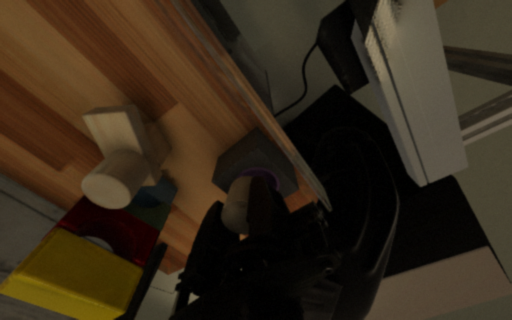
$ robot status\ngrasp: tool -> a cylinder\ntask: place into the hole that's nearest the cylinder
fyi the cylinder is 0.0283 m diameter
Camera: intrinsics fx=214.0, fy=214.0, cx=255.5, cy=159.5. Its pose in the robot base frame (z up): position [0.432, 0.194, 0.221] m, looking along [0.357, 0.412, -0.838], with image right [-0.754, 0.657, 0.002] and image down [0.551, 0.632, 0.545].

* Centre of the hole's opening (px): [257, 185]
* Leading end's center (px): [248, 191]
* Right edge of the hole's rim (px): [276, 185]
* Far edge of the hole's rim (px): [256, 200]
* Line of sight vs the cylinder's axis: 36°
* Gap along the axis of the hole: 10.8 mm
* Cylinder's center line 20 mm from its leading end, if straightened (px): [247, 210]
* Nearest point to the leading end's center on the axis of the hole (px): [257, 194]
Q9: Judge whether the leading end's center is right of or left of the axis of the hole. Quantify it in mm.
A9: 6.8 mm left
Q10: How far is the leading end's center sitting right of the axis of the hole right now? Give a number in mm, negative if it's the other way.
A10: -6.8
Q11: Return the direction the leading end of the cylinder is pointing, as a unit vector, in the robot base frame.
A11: [0.00, 0.15, -0.99]
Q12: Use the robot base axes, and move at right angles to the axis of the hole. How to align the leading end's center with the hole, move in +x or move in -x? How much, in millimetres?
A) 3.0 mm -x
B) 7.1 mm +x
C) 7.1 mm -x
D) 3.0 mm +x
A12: A
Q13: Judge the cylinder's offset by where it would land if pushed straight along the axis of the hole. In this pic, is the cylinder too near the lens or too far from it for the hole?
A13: Too near
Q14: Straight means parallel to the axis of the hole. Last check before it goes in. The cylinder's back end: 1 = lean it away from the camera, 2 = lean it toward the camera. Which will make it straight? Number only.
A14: 1
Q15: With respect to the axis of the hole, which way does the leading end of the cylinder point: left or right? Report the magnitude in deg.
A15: 6° right
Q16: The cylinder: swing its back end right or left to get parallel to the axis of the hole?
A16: Right
